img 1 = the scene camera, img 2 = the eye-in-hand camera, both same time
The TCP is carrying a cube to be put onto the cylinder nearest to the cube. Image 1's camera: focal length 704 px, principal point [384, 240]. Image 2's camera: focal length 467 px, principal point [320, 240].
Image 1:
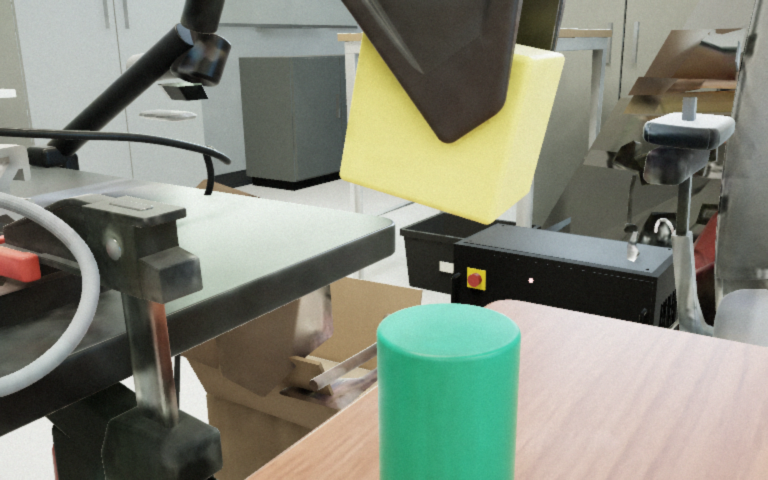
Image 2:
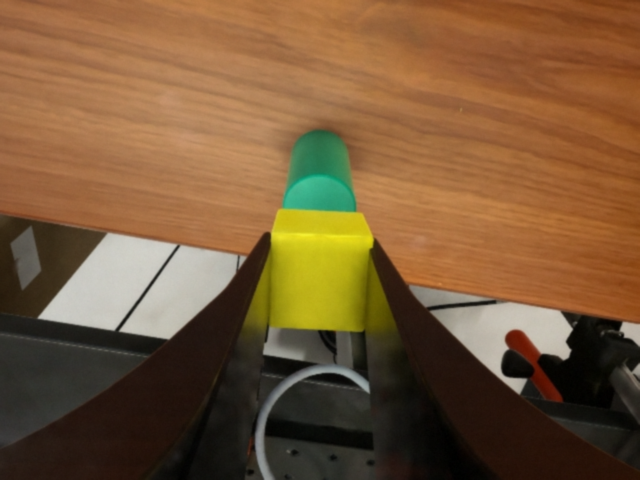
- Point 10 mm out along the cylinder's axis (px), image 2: [319, 221]
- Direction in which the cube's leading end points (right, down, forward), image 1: [-0.18, 0.92, 0.34]
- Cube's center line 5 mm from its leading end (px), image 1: [443, 163]
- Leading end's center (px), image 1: [438, 188]
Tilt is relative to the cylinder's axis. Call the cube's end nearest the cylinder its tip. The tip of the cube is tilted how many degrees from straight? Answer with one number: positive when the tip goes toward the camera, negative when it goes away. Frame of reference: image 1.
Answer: -4°
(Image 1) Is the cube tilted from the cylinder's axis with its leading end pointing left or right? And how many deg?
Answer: Left, 11 deg
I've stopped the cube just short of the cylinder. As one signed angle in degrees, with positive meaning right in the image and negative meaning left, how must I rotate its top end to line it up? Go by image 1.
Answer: -11°
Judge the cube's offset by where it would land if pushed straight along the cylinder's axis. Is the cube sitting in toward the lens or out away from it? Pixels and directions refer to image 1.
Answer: out
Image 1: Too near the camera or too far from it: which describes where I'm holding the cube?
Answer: Too far from it.
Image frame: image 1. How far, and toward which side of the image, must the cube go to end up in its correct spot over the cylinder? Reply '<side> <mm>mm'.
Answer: right 2.2mm
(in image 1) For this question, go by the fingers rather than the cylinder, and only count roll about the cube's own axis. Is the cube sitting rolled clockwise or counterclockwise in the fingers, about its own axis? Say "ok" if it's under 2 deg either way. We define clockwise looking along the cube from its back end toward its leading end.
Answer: ok
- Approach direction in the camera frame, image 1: [0.02, 0.96, 0.27]
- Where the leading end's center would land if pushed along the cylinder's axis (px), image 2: [318, 214]
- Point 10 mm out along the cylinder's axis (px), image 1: [448, 280]
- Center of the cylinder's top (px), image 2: [319, 209]
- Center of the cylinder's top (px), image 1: [448, 326]
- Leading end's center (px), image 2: [318, 252]
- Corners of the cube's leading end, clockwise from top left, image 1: [335, 180], [398, 157], [530, 195], [490, 227]
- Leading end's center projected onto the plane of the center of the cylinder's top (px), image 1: [437, 324]
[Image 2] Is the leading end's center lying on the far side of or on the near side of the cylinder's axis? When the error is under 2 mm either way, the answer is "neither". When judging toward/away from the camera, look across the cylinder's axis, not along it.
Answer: Far side
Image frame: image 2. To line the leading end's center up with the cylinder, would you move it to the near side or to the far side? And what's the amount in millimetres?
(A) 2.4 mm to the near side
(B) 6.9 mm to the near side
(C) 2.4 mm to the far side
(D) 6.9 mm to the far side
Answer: A
